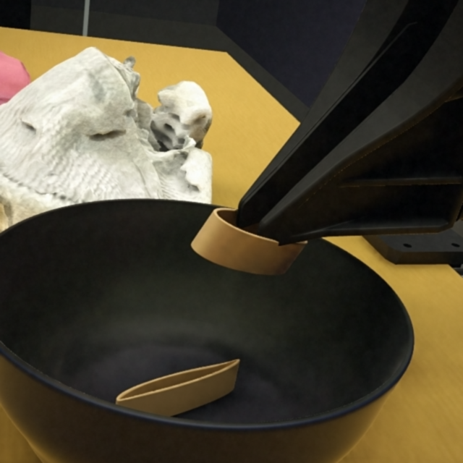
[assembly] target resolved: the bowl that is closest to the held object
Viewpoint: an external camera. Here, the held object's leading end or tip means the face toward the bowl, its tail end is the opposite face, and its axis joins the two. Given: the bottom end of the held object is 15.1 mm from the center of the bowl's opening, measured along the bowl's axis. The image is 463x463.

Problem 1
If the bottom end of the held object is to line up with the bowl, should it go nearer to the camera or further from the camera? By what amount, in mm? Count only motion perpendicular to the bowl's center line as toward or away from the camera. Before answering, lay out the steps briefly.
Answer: Leading end at (238, 258), bowl at (197, 284)
Gap along the axis ≈ 15.1 mm
Pushed straight in, it lands at (232, 293)
Its miss has a component of 3.6 px nearer to the camera
Scale that way ≈ 1.21 px/mm
Offset = 3.6 / 1.21 = 3.0 mm
=> Further, 3.0 mm
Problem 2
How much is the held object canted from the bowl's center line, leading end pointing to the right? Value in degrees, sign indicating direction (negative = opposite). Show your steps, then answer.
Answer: Leading end at (238, 258)
10 mm back along its center line: (253, 238)
If it were straight, that would be at (243, 235)
The difference has a component of 10.8 px to the right
At about 2.67 px/mm, that's 10.8 / 2.67 = 4.0 mm
Its tail end leans asin(4.0 / 10) = 24° that way, so its leading end points to the left
=> -24
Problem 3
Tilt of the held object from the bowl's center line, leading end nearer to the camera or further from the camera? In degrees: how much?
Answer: Nearer, 3°
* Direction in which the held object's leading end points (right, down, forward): [-0.54, 0.78, 0.31]
